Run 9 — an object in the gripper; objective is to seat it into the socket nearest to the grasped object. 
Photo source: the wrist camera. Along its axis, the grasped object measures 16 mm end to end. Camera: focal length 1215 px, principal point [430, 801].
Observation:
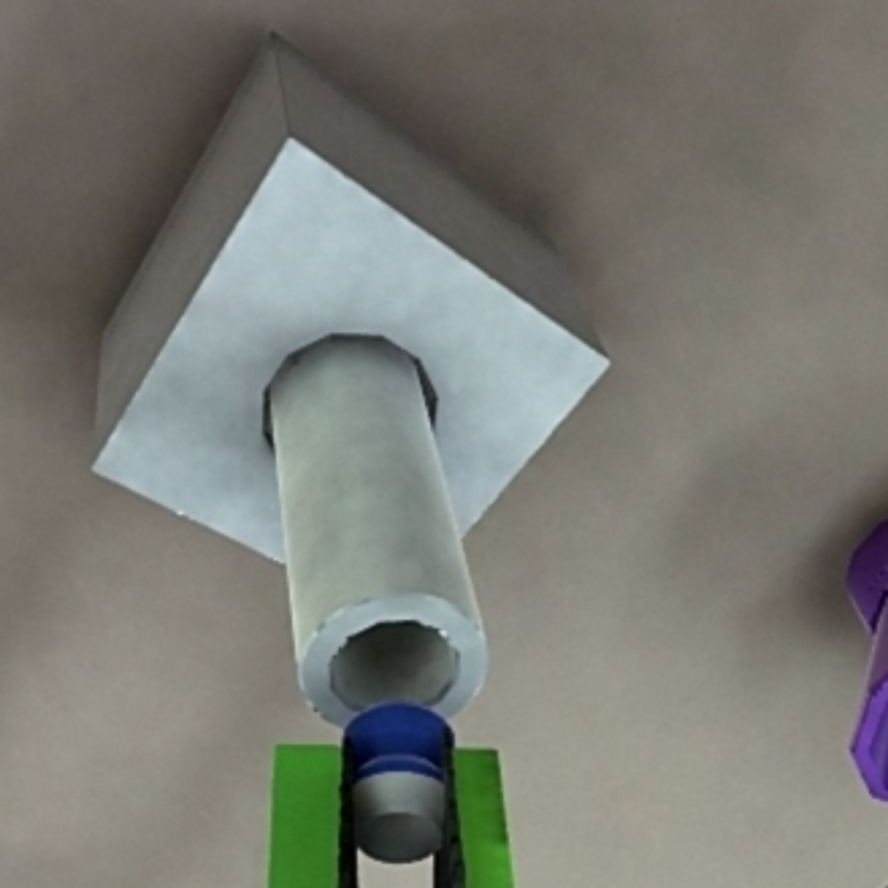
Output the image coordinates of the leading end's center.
[398, 727]
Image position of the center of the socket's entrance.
[395, 671]
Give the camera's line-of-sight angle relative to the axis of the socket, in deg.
43
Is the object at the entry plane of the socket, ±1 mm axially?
no
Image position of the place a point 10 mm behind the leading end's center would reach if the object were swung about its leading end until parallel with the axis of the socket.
[409, 791]
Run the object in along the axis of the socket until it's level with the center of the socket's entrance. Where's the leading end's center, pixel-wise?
[394, 703]
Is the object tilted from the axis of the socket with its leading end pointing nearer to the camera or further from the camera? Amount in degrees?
3° nearer
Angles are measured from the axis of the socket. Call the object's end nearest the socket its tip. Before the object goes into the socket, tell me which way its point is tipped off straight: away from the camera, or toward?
Toward
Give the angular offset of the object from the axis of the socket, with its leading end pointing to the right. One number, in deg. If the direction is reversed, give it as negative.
7
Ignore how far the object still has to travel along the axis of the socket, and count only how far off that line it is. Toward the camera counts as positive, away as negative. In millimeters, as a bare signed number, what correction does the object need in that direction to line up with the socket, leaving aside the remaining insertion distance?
5
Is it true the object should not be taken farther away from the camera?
Yes
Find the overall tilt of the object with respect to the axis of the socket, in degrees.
8
